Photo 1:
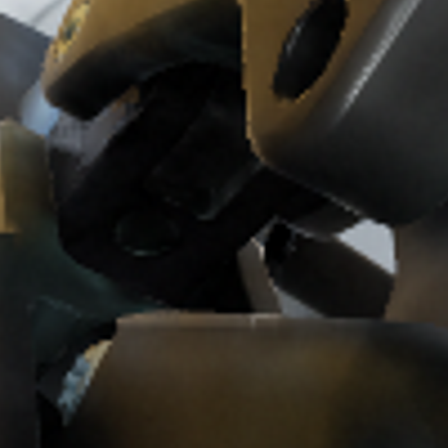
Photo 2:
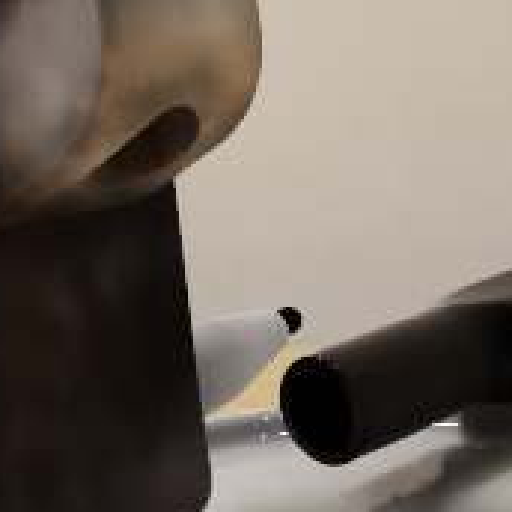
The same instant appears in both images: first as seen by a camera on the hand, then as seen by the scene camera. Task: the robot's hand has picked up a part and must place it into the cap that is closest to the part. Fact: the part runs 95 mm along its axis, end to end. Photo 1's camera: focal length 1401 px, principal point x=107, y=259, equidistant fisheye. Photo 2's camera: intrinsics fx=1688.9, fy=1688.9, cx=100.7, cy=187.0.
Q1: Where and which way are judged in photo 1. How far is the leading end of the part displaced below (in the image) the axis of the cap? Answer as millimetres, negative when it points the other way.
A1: 3
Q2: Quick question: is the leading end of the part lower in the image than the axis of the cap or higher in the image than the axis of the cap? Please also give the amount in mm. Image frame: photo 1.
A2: 3 mm lower
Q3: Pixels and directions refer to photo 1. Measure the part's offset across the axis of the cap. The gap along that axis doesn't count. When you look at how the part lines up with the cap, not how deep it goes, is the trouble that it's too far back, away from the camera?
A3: No
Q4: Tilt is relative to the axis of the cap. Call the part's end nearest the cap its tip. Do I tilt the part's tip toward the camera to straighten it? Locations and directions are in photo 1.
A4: No.
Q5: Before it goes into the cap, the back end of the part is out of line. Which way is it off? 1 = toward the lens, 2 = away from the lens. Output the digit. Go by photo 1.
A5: 2
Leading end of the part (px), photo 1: x=284, y=277
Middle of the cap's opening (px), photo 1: x=275, y=243
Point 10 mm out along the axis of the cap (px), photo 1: x=211, y=203
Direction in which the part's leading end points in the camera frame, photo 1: [0.86, 0.48, 0.17]
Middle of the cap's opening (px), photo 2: x=319, y=412
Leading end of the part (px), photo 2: x=301, y=313
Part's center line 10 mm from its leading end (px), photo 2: x=228, y=353
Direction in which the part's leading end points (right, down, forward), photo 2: [0.68, -0.27, 0.68]
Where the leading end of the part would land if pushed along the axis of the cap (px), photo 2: x=301, y=313
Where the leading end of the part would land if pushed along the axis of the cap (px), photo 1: x=284, y=277
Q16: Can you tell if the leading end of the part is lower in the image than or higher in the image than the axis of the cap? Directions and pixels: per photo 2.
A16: Higher
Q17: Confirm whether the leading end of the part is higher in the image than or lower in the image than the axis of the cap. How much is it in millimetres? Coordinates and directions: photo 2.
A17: 8 mm higher
